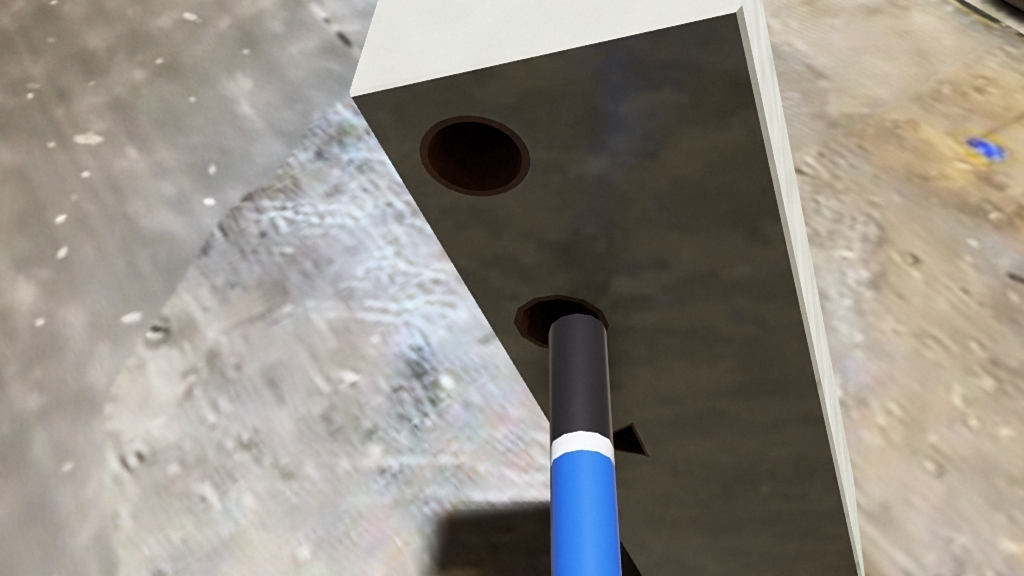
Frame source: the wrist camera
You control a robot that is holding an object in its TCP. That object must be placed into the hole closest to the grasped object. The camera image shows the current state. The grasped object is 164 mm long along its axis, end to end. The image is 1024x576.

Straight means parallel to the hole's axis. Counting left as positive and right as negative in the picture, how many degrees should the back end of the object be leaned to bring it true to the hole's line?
5.0°

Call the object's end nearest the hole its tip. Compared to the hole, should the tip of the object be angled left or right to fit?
Right.

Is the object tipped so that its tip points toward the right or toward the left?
Its tip points toward the left.

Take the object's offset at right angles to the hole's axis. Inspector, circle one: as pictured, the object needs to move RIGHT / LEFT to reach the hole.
Left

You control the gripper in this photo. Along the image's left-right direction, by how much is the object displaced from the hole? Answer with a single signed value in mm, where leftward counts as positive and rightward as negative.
-2.2 mm

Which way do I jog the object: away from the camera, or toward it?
away

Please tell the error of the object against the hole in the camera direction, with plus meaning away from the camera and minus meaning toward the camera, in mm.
-4.1 mm

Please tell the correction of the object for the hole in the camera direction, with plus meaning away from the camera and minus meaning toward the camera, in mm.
+4.1 mm

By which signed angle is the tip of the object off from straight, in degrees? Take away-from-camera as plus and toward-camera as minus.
+5.8°
